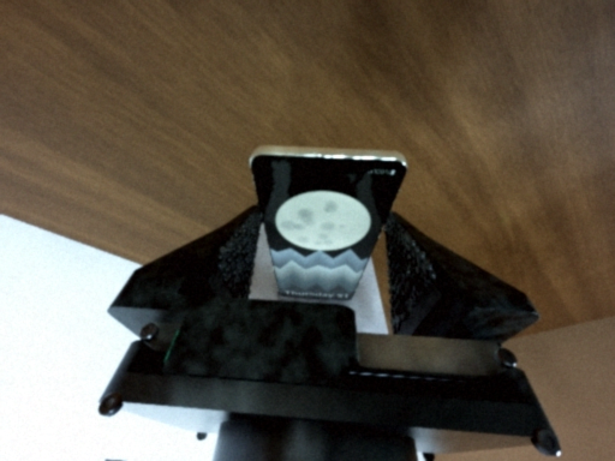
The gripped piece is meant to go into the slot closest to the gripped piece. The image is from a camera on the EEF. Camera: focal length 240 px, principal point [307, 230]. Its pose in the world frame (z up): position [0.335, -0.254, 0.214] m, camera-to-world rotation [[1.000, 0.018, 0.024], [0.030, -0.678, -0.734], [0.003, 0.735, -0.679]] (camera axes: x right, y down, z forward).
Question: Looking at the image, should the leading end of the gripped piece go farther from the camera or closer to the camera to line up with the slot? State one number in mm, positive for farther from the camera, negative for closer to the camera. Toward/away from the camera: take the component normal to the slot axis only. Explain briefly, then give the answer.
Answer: Leading end at [315, 295], slot at [313, 295]
Gap along the axis ≈ 0.6 mm
Pushed straight in, it lands at [315, 295]
Its miss has a component of 0.1 px closer to the camera
Scale that way ≈ 0.92 px/mm
Offset = 0.1 / 0.92 = 0.1 mm
Answer: +0.1
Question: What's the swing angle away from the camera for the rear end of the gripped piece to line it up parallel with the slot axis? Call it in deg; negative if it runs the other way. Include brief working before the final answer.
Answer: Leading end at [315, 295]
50 mm back along its center line: [317, 272]
If it were straight, that would be at [318, 266]
The difference has a component of 5.4 px closer to the camera
At about 1.02 px/mm, that's 5.4 / 1.02 = 5.3 mm
Its rear end leans asin(5.3 / 50) = 6° that way, so its leading end points farther from the camera
Answer: +6
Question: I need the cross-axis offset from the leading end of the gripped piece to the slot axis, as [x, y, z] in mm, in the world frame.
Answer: [-1.6, 0.0, -0.3]
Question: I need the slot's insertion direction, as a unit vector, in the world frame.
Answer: [0.00, -1.00, 0.00]
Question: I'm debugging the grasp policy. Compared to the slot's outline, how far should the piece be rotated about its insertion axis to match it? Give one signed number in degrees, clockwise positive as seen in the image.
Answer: -3°
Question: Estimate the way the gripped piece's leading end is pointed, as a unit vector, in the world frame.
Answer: [0.02, -0.99, -0.11]
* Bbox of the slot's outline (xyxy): [276, 291, 351, 300]
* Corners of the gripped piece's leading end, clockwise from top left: [283, 290], [348, 293], [348, 301], [282, 297]
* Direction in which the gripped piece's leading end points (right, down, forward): [-0.01, 0.60, 0.80]
